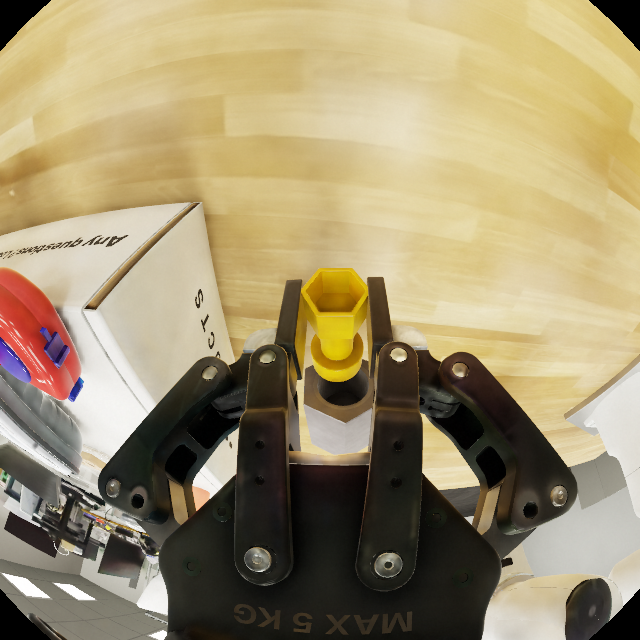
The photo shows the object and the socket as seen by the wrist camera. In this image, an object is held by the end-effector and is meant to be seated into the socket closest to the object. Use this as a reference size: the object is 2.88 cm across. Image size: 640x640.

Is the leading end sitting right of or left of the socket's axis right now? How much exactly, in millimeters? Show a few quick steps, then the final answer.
Leading end at [337, 359], socket at [343, 383]
Gap along the axis ≈ 7.3 mm
Pushed straight in, it lands at [337, 367]
Its miss has a component of 5.4 px left
Scale that way ≈ 1.69 px/mm
Offset = 5.4 / 1.69 = 3.2 mm
Final answer: Left, 3.2 mm
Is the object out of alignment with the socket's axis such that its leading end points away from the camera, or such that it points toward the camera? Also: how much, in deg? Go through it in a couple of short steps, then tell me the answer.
If it were straight, the object would be seen about 40° from end-on
It's seen about 25° from end-on
Its back end leans 40 - 25 = 15° toward the camera, so its leading end points away from the camera
Final answer: Away, 15°
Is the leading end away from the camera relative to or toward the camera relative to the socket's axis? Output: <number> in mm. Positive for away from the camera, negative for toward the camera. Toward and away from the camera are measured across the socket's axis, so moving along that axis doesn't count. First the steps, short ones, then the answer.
Leading end at [337, 359], socket at [343, 383]
Gap along the axis ≈ 7.3 mm
Pushed straight in, it lands at [337, 367]
Its miss has a component of 16.7 px away from the camera
Scale that way ≈ 1.34 px/mm
Offset = 16.7 / 1.34 = 12.5 mm
Final answer: 12.5
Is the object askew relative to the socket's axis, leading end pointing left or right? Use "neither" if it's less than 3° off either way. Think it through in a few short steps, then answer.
Leading end at [337, 359]
50 mm back along its center line: [336, 311]
If it were straight, that would be at [335, 290]
The difference has a component of 0.8 px right
At about 2.2 px/mm, that's 0.8 / 2.2 = 0.4 mm
Its back end leans asin(0.4 / 50) = 0° that way
Final answer: neither
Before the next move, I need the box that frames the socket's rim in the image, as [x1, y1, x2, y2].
[317, 364, 368, 405]
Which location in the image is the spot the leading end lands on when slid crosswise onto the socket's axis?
[343, 376]
